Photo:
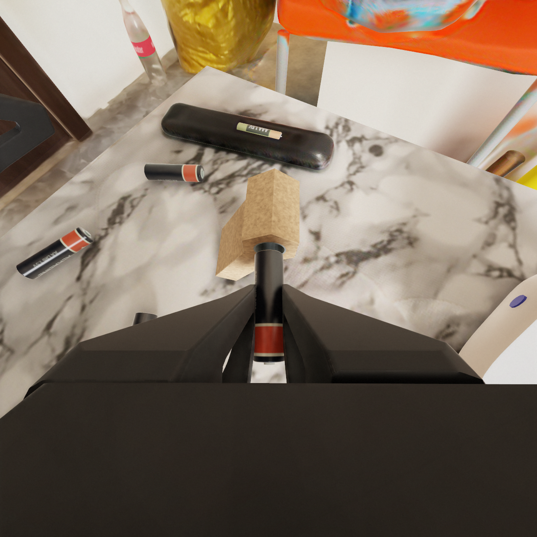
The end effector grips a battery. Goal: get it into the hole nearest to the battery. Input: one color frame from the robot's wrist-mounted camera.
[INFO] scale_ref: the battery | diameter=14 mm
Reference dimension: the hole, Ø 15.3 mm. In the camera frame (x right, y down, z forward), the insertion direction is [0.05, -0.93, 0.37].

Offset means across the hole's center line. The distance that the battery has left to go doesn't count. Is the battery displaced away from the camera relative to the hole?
No
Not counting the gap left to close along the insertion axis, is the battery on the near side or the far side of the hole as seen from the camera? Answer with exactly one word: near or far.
near
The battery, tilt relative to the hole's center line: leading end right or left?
Left
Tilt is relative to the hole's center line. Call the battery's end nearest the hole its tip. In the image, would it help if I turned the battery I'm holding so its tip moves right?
Yes
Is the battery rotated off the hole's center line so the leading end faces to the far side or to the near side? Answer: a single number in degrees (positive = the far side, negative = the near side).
-4
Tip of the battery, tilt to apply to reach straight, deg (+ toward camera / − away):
-4°
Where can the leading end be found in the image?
(268, 254)
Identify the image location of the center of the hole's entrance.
(269, 249)
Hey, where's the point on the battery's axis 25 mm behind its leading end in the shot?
(269, 305)
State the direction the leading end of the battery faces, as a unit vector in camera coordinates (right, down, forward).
[0.00, -0.95, 0.30]
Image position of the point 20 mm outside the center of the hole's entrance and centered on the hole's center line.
(267, 286)
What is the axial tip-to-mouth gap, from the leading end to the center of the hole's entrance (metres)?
0.0051 m
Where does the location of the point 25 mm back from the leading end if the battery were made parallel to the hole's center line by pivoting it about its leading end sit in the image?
(266, 304)
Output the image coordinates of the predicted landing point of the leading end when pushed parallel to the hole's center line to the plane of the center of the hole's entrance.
(269, 245)
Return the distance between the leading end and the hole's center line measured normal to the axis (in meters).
0.0049 m
